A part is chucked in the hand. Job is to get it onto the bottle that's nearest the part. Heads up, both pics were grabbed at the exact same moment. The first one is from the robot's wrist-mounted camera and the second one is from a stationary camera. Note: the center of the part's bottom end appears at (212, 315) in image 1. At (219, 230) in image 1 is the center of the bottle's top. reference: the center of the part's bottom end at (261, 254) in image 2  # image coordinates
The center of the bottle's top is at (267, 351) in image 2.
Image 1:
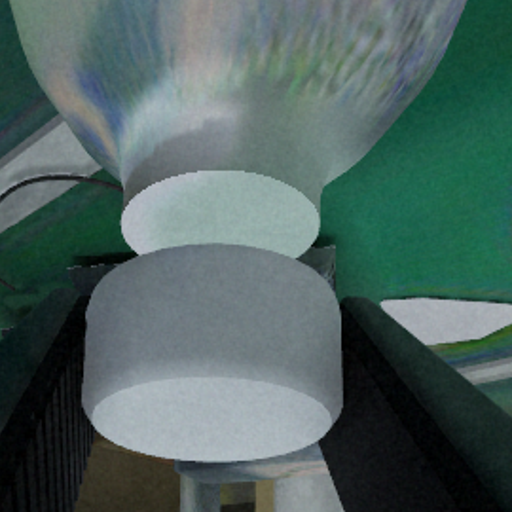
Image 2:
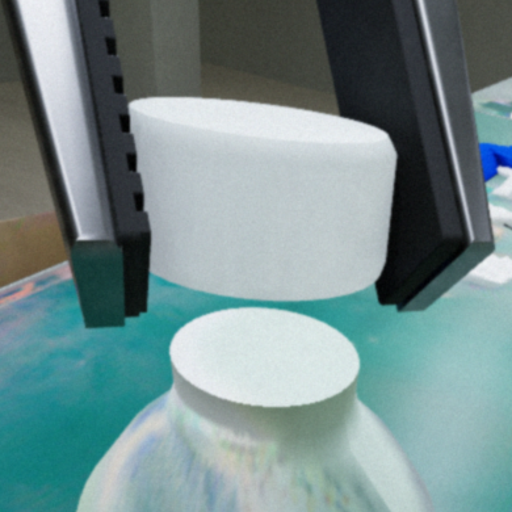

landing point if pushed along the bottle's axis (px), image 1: (214, 223)

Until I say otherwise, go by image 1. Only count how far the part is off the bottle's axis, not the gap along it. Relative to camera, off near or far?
Near

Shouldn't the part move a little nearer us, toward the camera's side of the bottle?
No
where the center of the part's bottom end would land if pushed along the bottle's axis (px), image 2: (258, 345)
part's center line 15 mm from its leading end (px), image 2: (263, 136)
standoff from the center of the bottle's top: 14.9 mm
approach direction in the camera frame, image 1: [0.04, -0.96, 0.28]
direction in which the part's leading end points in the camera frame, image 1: [0.03, -0.93, 0.36]

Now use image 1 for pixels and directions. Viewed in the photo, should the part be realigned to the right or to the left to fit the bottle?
Right

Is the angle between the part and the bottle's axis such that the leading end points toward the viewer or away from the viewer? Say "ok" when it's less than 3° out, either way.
away

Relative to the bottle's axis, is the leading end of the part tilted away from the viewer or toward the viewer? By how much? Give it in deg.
away, 5°
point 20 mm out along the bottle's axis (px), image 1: (216, 353)

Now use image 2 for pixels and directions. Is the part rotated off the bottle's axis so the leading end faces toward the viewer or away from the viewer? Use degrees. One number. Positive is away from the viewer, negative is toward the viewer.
-5

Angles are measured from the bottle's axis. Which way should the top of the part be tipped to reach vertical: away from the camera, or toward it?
toward
